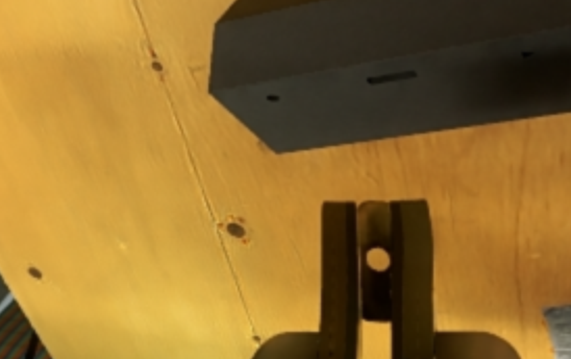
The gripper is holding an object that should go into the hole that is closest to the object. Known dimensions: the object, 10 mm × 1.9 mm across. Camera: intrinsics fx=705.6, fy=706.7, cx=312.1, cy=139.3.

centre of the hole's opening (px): [391, 77]
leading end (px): [377, 201]
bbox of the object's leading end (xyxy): [357, 198, 397, 205]
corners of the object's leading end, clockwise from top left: [358, 198], [397, 201], [396, 205], [357, 202]
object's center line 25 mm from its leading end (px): [378, 317]
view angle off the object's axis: 64 degrees
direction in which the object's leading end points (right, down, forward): [0.04, -0.86, 0.51]
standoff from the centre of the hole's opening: 30.5 mm
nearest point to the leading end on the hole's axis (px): [395, 202]
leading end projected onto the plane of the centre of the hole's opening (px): [375, 76]
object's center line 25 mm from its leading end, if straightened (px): [379, 321]
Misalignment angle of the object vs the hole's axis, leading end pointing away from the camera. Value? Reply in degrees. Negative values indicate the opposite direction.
6
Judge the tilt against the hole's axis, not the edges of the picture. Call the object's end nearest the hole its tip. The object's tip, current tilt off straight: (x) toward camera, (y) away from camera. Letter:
y
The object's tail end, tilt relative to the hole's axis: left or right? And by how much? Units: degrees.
0 degrees
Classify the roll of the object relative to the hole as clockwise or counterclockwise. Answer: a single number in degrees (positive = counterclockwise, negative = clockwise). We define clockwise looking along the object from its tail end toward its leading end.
-27
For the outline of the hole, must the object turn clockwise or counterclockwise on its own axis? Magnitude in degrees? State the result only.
counterclockwise, 27 degrees
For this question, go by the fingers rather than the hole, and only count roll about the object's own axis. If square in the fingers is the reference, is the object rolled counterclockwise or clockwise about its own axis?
clockwise
